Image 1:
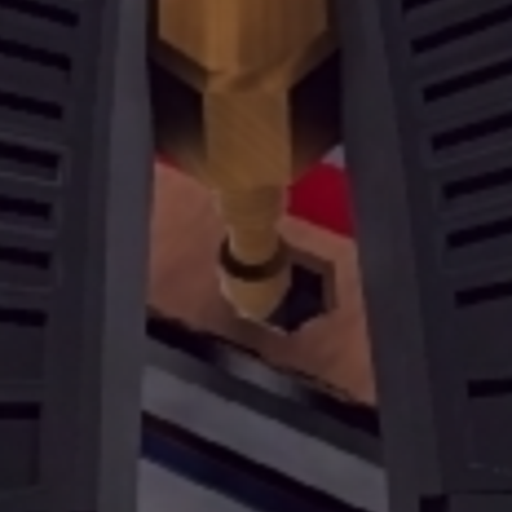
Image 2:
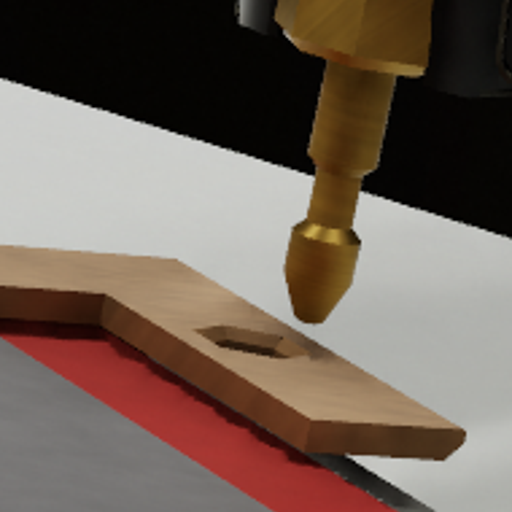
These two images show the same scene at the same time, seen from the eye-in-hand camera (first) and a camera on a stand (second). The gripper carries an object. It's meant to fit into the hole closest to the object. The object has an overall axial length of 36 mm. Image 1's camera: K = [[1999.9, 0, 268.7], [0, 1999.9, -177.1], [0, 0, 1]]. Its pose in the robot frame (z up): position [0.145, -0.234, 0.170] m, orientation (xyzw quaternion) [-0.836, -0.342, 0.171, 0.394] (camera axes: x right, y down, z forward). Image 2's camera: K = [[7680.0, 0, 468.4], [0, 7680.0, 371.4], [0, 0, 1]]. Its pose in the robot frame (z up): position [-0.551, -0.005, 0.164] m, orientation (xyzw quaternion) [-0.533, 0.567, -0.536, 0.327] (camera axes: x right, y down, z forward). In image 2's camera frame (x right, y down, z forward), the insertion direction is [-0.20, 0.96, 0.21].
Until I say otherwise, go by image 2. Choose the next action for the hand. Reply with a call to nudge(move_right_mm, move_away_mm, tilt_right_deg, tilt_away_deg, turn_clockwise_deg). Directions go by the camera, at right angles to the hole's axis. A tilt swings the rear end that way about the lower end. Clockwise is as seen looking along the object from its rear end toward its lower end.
nudge(-4.3, -2.2, 0, 1, 0)
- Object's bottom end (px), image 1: [256, 310]
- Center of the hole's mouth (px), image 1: [285, 287]
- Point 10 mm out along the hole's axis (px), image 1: [284, 214]
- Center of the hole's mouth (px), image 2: [252, 342]
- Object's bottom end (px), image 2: [308, 321]
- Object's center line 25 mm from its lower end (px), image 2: [368, 37]
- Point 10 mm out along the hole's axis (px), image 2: [275, 228]
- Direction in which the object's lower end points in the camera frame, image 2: [-0.21, 0.95, 0.22]
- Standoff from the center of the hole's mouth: 2.2 mm
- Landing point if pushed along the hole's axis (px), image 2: [303, 346]
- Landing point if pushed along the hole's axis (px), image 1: [257, 326]
